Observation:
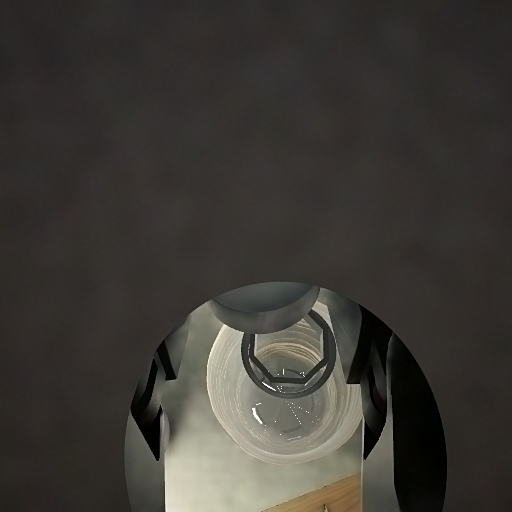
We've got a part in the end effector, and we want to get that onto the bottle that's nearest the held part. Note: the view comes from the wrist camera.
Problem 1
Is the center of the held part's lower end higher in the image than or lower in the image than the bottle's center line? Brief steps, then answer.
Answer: Leading end at (260, 278), bottle at (288, 342)
Gap along the axis ≈ 19.1 mm
Pushed straight on, it lands at (264, 303)
Its miss has a component of 39.2 px toward the top of the picture
Scale that way ≈ 3.59 px/mm
Offset = 39.2 / 3.59 = 10.9 mm
Final answer: Higher

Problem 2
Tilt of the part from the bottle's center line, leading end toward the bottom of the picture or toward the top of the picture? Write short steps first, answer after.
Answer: Leading end at (260, 278)
10 mm back along its center line: (258, 254)
If it were straight, that would be at (258, 260)
The difference has a component of 6.1 px toward the top of the picture
At about 4.31 px/mm, that's 6.1 / 4.31 = 1.4 mm
Its top leans asin(1.4 / 10) = 8° that way, so its leading end points toward the bottom of the picture
Final answer: Down
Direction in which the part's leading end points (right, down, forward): [0.07, 0.55, 0.84]
